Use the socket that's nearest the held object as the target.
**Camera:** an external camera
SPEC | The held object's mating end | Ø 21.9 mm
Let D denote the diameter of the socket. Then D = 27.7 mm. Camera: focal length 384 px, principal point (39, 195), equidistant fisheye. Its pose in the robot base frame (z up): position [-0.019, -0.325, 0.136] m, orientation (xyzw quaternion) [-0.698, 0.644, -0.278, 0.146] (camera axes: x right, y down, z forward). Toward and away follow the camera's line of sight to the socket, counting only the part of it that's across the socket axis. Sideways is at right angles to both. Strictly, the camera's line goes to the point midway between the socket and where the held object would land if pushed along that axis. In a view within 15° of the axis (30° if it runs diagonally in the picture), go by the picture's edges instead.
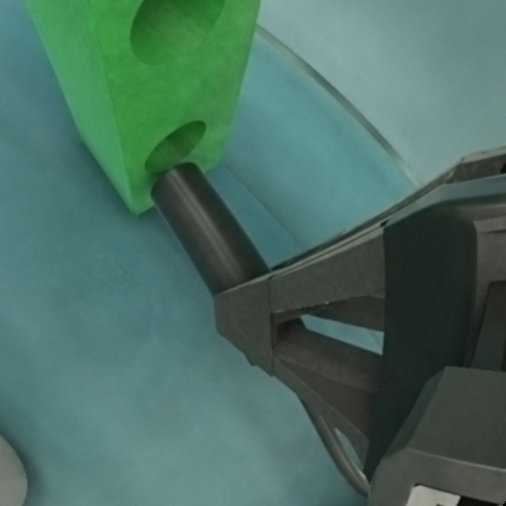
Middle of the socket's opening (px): (176, 147)
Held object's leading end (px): (173, 181)
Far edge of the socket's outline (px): (182, 158)
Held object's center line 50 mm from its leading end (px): (247, 293)
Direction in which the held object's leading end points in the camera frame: [-0.36, -0.75, 0.55]
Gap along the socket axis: 6.1 mm
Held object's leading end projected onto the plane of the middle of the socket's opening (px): (164, 168)
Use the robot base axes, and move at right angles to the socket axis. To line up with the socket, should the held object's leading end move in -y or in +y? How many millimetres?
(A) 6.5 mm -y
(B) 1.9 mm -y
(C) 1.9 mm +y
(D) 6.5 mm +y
C
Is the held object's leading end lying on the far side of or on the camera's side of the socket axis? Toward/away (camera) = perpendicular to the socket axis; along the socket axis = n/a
Far side
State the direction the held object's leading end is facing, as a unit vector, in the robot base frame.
[0.93, 0.37, -0.09]
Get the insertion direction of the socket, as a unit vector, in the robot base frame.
[0.89, 0.47, 0.00]
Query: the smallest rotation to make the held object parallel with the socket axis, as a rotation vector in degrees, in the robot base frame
[2, -5, 6]
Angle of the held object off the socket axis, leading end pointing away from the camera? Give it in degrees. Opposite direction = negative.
8
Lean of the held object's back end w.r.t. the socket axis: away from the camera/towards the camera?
Towards
